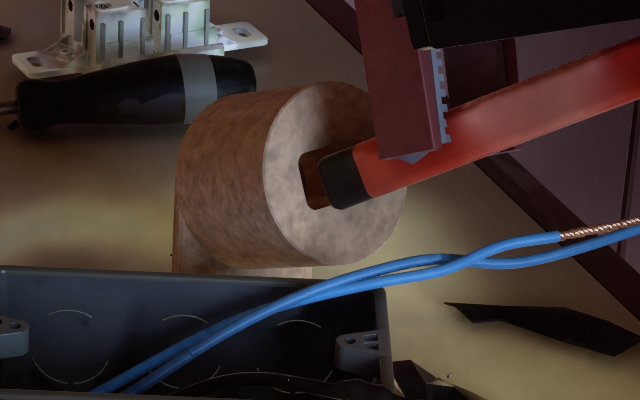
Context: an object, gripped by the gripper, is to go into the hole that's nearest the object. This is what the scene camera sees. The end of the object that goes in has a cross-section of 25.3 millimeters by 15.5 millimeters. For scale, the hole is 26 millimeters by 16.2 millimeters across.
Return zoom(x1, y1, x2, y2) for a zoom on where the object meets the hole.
zoom(250, 0, 610, 360)
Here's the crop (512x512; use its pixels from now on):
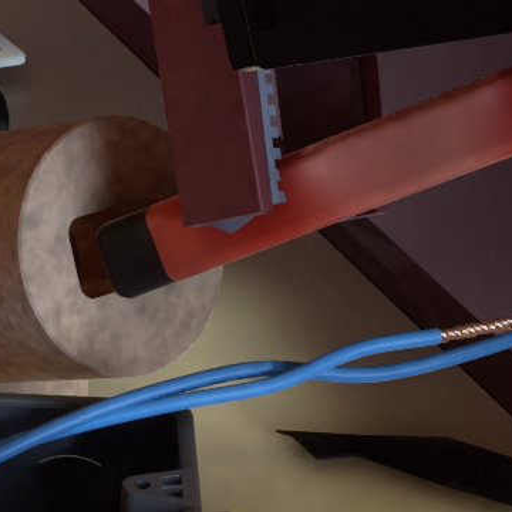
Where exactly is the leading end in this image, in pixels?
(138, 253)
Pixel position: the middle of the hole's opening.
(125, 246)
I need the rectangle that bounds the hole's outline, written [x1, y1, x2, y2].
[65, 190, 183, 302]
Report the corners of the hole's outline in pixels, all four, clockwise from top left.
(65, 220), (165, 190), (183, 270), (83, 302)
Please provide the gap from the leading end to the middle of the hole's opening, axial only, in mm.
3.6 mm
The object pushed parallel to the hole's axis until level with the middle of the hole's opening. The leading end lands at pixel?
(126, 254)
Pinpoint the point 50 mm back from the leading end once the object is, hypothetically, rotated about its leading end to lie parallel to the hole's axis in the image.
(307, 238)
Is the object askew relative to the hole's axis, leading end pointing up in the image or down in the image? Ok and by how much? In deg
Down, 12°
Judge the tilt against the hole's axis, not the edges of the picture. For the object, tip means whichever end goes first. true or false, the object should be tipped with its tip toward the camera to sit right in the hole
false
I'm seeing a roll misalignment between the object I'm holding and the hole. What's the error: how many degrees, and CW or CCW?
2° CCW
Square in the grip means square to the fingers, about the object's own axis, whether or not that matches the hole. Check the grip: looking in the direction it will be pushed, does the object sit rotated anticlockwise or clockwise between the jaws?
It sits rotated anticlockwise between the jaws.
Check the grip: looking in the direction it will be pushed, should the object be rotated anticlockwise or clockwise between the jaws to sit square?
It should be rotated clockwise between the jaws.
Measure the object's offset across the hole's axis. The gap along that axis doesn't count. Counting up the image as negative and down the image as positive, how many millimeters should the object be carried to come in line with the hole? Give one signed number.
-1.8 mm
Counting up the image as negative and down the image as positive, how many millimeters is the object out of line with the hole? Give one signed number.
+1.8 mm
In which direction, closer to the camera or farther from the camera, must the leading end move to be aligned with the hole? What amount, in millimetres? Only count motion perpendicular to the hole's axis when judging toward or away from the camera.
Closer, 0.3 mm
